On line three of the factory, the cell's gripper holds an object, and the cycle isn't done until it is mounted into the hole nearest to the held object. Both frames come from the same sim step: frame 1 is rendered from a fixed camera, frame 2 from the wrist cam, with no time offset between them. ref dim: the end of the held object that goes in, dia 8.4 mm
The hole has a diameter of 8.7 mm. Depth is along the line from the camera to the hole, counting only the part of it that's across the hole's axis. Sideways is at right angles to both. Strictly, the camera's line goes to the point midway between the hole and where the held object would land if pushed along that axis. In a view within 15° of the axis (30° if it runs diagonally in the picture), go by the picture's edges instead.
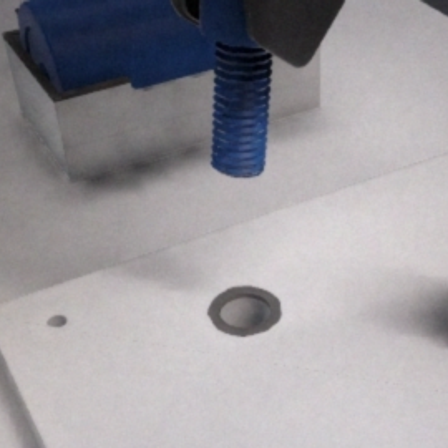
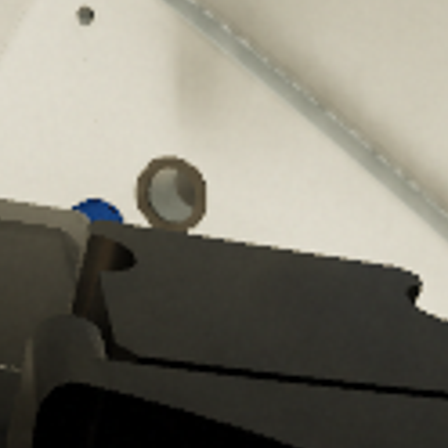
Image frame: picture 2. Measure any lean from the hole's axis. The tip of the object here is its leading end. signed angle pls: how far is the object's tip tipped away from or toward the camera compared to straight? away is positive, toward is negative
+8°
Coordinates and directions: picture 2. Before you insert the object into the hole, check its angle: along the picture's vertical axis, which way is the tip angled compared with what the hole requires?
Up
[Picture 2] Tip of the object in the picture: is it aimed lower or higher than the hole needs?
higher
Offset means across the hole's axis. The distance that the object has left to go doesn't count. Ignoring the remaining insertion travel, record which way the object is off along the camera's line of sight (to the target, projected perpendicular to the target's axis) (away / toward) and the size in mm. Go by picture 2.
Toward, 3.0 mm
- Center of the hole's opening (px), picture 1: [245, 310]
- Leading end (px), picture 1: [238, 167]
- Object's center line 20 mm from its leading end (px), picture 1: [246, 35]
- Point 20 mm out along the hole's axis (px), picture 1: [239, 213]
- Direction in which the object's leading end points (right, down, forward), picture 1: [-0.09, 0.81, 0.57]
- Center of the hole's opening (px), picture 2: [171, 195]
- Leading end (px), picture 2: [97, 227]
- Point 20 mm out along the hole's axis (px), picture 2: [105, 223]
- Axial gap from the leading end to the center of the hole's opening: 26.4 mm
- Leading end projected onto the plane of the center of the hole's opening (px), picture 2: [186, 189]
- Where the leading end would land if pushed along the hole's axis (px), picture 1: [245, 298]
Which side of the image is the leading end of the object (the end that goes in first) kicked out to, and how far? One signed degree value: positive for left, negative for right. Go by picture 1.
7°
